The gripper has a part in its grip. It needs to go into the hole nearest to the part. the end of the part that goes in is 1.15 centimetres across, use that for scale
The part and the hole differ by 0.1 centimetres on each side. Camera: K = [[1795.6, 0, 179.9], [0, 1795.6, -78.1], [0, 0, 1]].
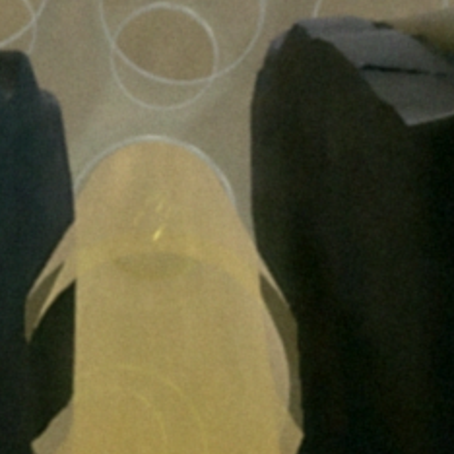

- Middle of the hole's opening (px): (152, 221)
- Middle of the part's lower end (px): (153, 209)
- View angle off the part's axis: 5°
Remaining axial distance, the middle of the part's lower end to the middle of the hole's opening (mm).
Unclear from nearly end-on: roughly 0 to 13 mm. A look from the side would help.
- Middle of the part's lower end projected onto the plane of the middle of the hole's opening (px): (151, 212)
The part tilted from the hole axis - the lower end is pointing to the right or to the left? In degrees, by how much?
Right, 3°
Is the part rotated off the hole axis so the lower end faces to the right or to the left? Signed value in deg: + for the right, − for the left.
+3
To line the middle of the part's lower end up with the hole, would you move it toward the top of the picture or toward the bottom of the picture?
Down
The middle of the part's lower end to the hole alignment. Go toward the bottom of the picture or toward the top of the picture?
Down
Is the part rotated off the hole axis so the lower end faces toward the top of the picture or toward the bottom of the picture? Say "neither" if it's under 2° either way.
Up
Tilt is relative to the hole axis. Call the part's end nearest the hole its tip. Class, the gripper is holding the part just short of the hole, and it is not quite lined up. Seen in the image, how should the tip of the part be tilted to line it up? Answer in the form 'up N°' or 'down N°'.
down 10°
